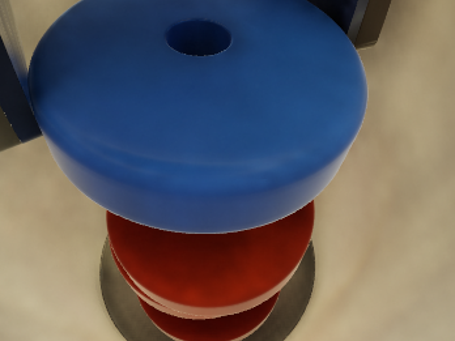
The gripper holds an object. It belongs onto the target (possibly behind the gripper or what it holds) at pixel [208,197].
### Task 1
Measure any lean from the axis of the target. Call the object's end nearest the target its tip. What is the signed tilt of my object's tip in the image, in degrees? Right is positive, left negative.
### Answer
-6°
